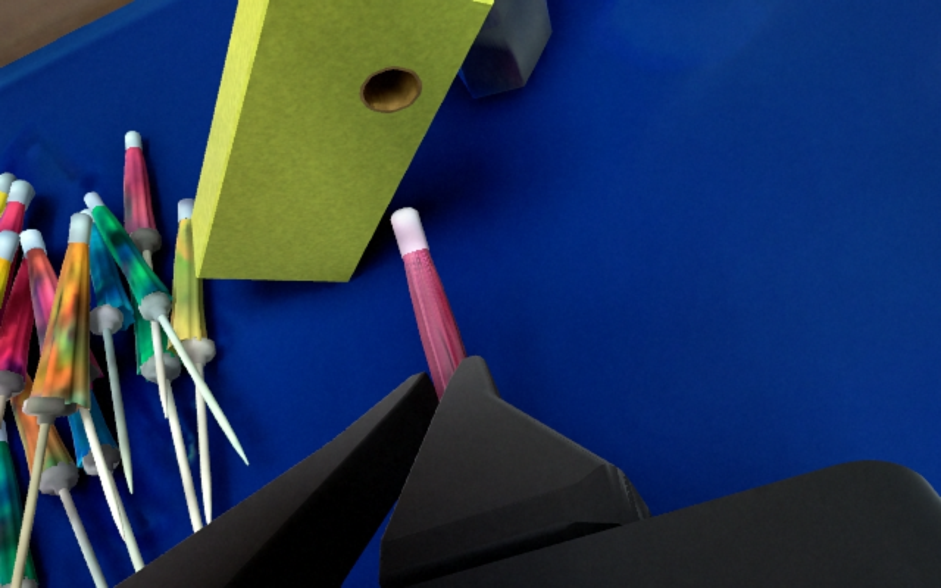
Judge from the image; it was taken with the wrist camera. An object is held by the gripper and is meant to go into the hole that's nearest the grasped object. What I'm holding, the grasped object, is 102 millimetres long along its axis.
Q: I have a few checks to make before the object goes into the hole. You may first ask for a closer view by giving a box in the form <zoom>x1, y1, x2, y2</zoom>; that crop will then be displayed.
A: <zoom>250, 50, 620, 420</zoom>
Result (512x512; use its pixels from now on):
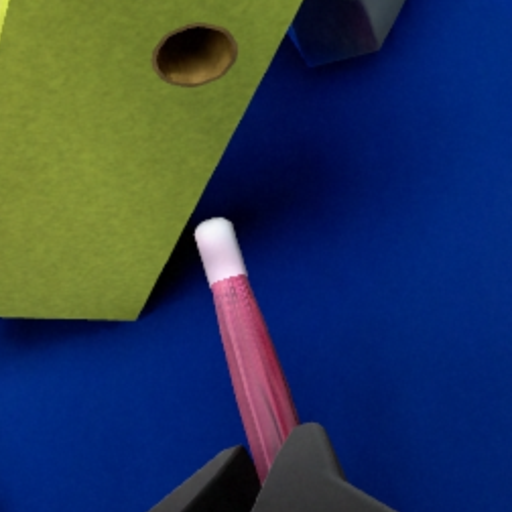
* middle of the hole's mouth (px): (195, 56)
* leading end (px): (210, 221)
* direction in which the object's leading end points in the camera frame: [-0.29, -0.95, 0.14]
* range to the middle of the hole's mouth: 15.5 cm
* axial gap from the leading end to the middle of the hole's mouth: 24 mm
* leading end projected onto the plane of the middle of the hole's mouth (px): (178, 82)
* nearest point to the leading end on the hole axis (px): (229, 196)
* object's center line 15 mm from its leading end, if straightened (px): (233, 319)
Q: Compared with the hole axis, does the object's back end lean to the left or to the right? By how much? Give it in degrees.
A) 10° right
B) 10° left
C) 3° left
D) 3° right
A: D
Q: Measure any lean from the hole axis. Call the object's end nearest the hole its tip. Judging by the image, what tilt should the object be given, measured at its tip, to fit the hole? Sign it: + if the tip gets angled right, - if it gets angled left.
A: 3°
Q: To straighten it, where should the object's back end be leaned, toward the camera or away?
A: It should be leaned toward the camera.
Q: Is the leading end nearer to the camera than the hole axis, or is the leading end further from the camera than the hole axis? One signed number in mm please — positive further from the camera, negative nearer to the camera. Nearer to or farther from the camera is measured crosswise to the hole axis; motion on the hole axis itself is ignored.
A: 4
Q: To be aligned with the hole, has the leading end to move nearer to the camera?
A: yes
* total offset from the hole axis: 5 mm
